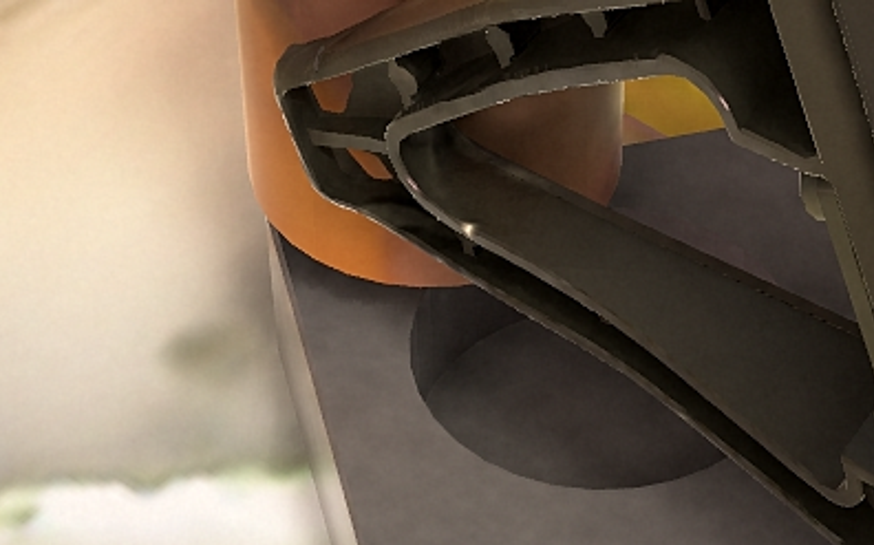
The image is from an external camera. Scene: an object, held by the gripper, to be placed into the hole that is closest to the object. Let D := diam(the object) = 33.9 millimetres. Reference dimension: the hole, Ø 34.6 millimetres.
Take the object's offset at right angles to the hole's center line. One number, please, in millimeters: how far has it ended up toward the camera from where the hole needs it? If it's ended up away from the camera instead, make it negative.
-17 mm

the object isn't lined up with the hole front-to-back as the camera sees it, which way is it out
back, away from the camera

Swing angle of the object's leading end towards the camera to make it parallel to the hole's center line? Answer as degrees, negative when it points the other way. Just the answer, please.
-1

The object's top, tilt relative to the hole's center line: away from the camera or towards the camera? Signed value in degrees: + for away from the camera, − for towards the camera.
1

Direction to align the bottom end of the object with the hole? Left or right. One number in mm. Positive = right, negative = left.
15

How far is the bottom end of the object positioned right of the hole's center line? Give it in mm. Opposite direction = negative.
-15
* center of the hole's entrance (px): [603, 343]
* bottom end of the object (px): [435, 154]
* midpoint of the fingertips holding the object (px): [415, 7]
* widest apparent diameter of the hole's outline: 387 px
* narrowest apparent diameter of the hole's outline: 281 px
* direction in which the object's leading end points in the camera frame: [0.02, 0.66, 0.75]
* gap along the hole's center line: 7 mm
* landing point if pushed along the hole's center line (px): [437, 213]
